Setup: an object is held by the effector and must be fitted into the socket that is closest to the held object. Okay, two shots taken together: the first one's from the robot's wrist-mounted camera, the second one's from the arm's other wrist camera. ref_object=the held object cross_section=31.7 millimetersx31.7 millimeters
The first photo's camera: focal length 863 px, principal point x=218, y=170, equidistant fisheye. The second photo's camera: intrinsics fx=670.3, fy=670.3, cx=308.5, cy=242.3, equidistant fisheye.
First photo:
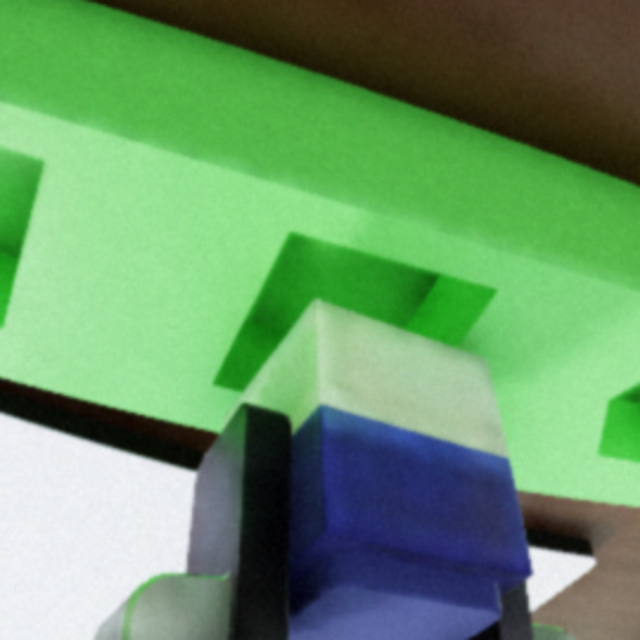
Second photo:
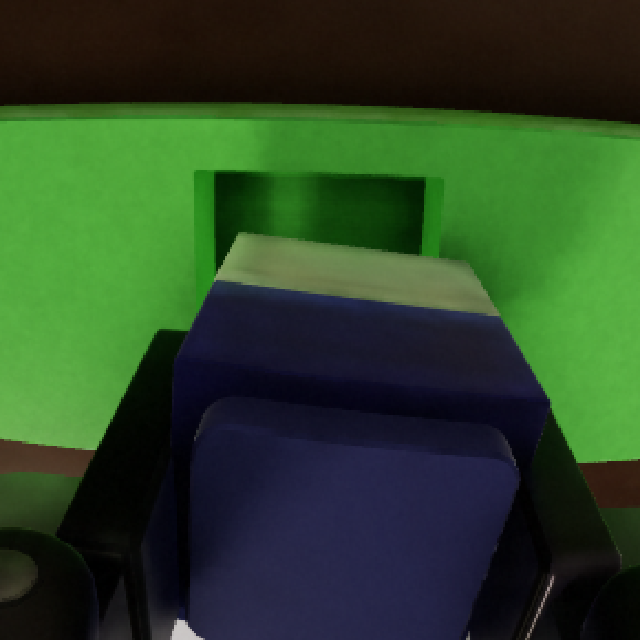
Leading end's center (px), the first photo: x=352, y=390
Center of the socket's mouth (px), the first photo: x=350, y=340
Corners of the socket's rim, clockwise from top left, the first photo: x=289, y=231, x=498, y=289, x=398, y=426, x=211, y=384
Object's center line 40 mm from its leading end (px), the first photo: x=369, y=614
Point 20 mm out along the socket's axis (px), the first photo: x=362, y=441
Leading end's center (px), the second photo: x=338, y=351
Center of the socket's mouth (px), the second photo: x=315, y=293
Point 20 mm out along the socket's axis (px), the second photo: x=312, y=350
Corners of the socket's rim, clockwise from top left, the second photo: x=193, y=169, x=444, y=177, x=425, y=402, x=199, y=394
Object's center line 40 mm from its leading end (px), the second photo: x=340, y=539
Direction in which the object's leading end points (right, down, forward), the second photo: [0.04, -0.28, 0.96]
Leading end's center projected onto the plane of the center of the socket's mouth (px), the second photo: x=338, y=343
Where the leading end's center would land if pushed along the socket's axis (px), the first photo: x=350, y=376

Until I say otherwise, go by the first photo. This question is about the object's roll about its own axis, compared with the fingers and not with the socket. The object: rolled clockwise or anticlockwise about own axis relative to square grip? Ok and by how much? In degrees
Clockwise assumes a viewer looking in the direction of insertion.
Clockwise, 3°

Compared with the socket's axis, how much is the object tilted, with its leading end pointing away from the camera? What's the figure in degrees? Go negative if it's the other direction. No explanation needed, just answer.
-1

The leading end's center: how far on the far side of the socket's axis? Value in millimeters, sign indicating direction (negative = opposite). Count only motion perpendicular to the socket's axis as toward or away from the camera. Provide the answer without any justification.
8.5

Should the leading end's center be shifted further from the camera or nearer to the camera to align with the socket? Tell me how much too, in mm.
Nearer, 8.5 mm

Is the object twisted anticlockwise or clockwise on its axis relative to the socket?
Clockwise

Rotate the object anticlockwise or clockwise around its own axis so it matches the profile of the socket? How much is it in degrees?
Anticlockwise, 6°

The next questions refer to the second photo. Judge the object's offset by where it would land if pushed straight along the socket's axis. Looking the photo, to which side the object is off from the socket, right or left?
Right

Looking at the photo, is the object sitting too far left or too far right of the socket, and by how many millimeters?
Too far right, 3.3 mm

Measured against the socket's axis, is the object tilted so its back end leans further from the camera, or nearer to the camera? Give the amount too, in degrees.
Further, 1°
